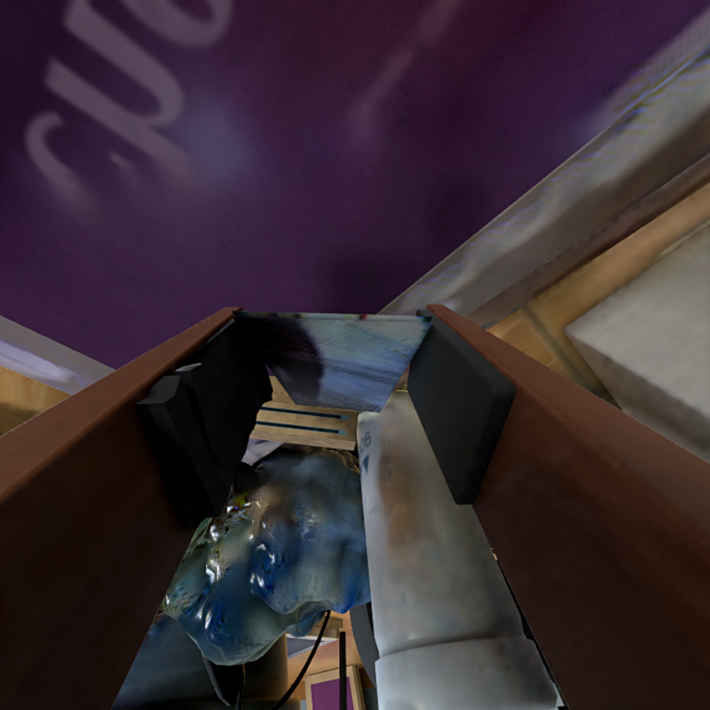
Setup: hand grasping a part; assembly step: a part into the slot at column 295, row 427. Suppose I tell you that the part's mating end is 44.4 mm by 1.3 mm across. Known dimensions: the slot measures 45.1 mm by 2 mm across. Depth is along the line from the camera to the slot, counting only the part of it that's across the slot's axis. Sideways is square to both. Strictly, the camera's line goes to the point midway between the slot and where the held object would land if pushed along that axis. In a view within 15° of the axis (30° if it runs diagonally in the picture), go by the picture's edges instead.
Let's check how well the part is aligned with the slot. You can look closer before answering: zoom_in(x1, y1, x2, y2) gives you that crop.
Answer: zoom_in(180, 250, 460, 530)
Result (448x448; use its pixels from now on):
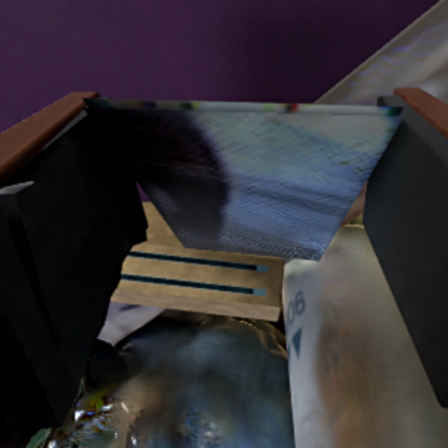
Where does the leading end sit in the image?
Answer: (252, 253)
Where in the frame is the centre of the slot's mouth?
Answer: (184, 283)
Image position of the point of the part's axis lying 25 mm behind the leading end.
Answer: (251, 234)
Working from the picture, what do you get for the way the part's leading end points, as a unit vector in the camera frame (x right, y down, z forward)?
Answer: [-0.05, 0.41, 0.91]
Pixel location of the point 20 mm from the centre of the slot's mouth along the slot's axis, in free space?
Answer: (171, 266)
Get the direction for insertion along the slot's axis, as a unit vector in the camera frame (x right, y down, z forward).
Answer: [-0.04, 0.50, 0.87]
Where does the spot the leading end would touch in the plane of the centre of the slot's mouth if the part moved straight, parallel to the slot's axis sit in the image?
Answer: (252, 256)
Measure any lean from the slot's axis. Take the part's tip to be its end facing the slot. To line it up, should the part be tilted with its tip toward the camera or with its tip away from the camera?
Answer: Tilt it 5° with its tip toward the camera.
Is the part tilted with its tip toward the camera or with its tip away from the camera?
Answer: It's tilted 5° with its tip away from the camera.
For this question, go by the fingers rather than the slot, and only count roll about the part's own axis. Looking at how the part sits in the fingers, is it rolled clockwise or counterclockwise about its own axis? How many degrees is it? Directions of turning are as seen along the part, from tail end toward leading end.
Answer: 7° clockwise
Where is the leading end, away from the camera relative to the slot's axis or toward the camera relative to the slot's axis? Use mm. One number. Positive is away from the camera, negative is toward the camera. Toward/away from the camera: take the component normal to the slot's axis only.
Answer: 0.1
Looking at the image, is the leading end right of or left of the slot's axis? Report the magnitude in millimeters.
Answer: 23.5 mm right
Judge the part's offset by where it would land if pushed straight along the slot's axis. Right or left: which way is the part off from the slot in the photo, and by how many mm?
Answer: Right, 23.5 mm
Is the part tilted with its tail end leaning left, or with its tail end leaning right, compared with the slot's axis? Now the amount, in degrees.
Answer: 2° left
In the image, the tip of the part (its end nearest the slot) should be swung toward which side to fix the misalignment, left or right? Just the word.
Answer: left
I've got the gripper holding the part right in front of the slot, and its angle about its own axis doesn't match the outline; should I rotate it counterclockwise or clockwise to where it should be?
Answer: Rotate it 2° clockwise.
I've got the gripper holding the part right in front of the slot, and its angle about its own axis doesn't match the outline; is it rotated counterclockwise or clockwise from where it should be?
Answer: It's rotated 2° counterclockwise from where it should be.
